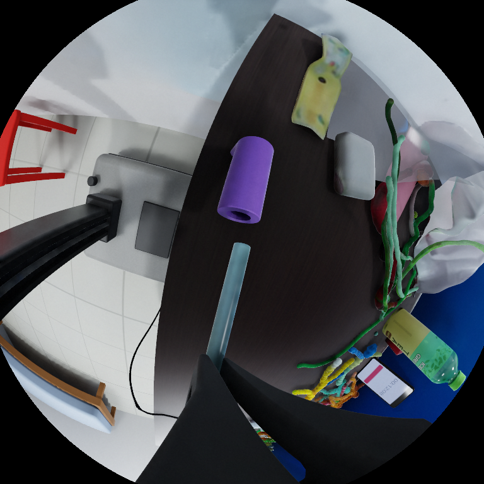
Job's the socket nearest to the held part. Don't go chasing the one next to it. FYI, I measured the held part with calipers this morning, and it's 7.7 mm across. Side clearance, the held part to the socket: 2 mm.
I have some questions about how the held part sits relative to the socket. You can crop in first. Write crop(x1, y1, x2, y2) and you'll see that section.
crop(190, 200, 330, 340)
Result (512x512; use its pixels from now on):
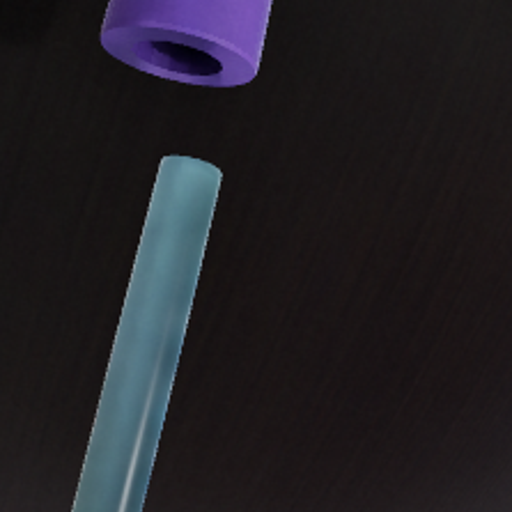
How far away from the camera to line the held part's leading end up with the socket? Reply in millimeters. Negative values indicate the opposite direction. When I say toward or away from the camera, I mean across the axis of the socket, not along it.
-1.8
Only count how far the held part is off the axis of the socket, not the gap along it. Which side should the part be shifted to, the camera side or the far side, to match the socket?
The camera side, 1.8 mm.
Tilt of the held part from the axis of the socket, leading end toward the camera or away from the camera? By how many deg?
Away, 9 degrees
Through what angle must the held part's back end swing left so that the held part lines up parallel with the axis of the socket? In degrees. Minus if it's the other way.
-1
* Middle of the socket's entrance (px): [177, 58]
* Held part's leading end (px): [191, 167]
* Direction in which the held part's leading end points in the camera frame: [0.23, -0.92, 0.33]
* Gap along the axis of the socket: 12.7 mm
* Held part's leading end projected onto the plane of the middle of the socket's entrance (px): [213, 71]
